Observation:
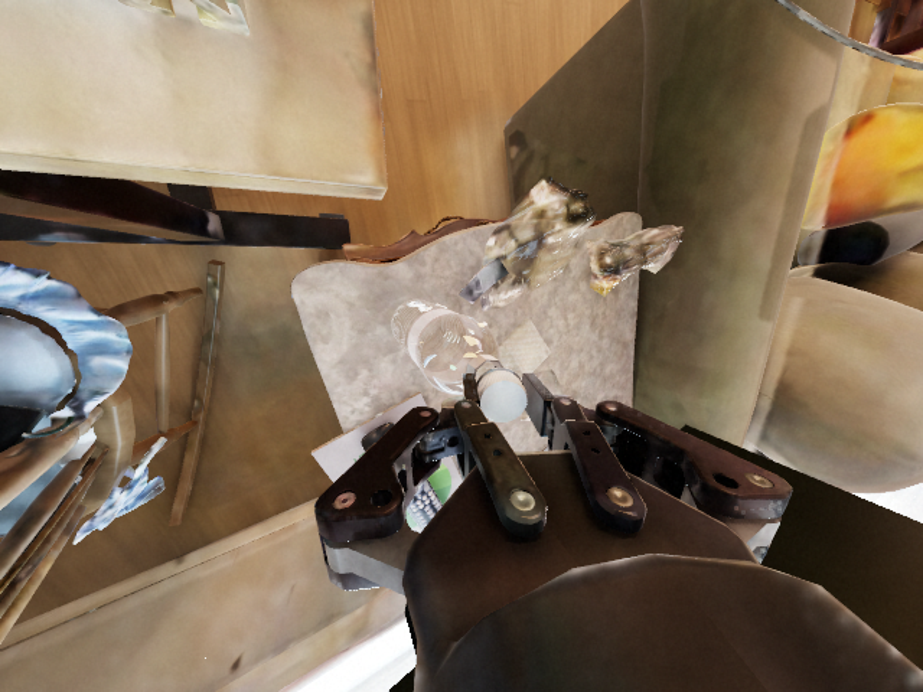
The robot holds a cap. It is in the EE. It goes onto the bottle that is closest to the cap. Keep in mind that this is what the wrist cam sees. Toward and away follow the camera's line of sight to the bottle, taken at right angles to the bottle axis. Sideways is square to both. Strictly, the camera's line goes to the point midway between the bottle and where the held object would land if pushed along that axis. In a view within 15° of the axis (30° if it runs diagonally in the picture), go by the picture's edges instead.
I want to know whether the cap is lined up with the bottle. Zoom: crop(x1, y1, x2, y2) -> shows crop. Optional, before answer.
crop(420, 310, 570, 460)
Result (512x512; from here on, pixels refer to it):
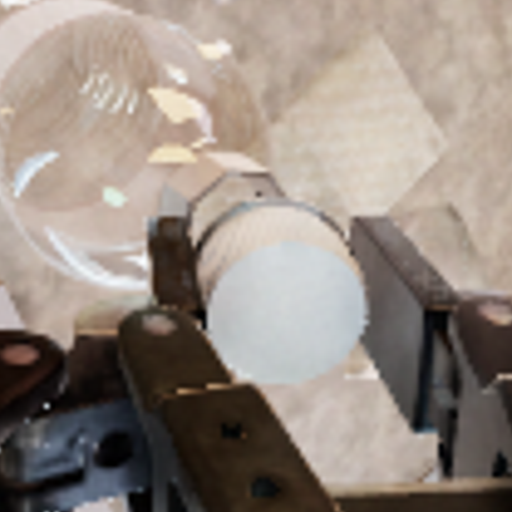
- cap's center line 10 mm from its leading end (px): (280, 299)
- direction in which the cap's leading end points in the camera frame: [-0.04, -0.30, 0.95]
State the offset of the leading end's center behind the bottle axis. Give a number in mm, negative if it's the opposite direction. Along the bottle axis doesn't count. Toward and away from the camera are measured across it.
5.7
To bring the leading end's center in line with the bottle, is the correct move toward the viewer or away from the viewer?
toward
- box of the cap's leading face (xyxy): [187, 195, 352, 345]
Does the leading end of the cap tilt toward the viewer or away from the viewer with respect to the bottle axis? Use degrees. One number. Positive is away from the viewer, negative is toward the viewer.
15.1
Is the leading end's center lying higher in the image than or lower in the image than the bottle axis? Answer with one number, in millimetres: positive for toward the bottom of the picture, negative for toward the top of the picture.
3.0
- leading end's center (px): (269, 272)
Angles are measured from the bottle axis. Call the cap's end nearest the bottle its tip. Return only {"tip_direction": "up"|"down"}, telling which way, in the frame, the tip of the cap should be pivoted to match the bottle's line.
{"tip_direction": "down"}
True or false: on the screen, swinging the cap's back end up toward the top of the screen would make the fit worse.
False
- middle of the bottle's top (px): (237, 228)
